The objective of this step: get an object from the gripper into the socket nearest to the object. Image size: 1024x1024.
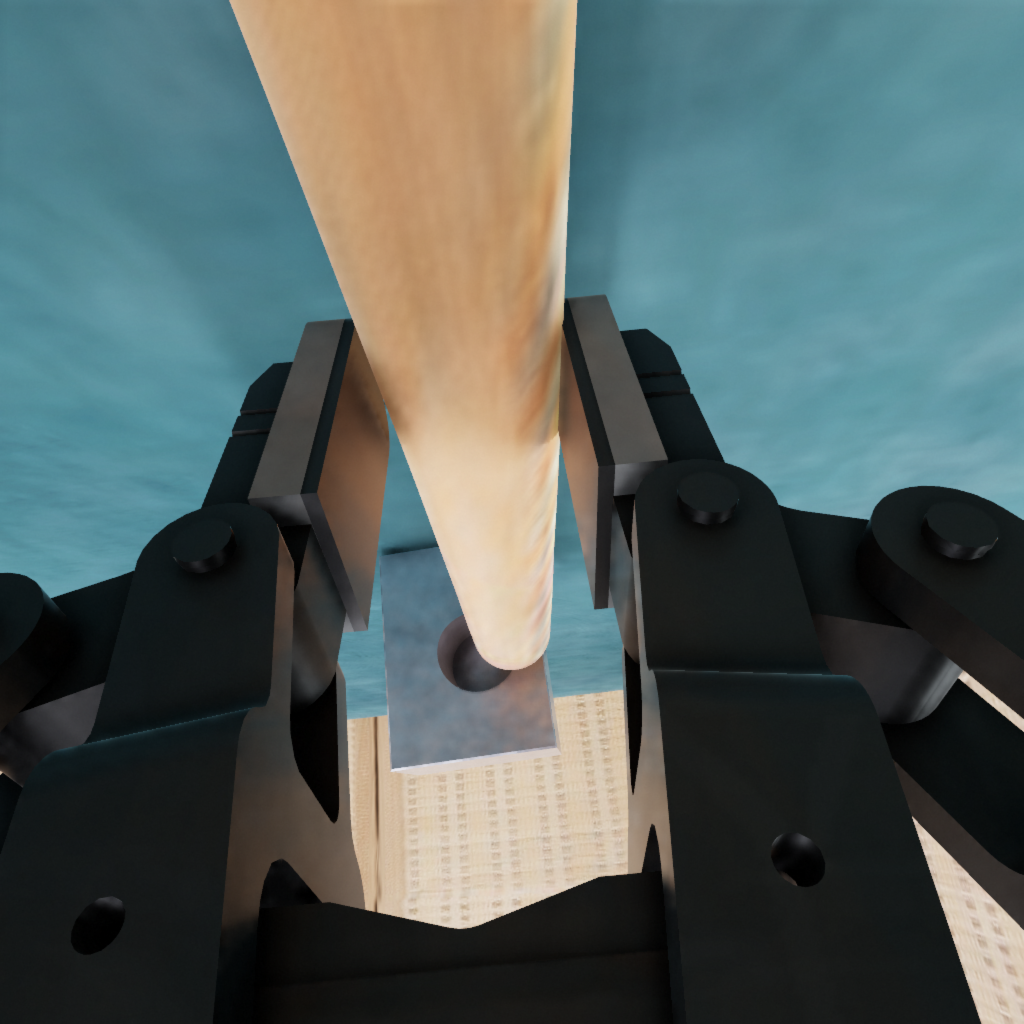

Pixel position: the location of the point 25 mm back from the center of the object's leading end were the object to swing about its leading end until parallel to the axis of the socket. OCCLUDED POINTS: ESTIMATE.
(503, 614)

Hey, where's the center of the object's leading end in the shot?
(511, 632)

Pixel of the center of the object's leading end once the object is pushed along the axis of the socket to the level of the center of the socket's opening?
(512, 633)

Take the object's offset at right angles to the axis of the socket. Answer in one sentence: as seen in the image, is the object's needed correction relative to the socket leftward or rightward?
Its needed correction is leftward.

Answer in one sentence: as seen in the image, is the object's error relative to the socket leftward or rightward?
Its error is rightward.

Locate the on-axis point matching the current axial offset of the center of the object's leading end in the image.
(476, 648)

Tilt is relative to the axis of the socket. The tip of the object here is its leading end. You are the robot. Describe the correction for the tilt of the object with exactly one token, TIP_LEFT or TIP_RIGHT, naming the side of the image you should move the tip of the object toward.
TIP_RIGHT

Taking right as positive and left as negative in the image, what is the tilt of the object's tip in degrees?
-3.6°

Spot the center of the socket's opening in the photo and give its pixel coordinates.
(477, 649)

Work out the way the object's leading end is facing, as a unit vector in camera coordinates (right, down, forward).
[0.04, 0.41, 0.91]

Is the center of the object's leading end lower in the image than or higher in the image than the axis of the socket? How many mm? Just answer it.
5.3 mm higher

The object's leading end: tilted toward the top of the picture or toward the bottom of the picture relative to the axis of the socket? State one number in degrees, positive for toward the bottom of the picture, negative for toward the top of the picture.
1.5

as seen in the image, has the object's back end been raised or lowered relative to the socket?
it's been raised.
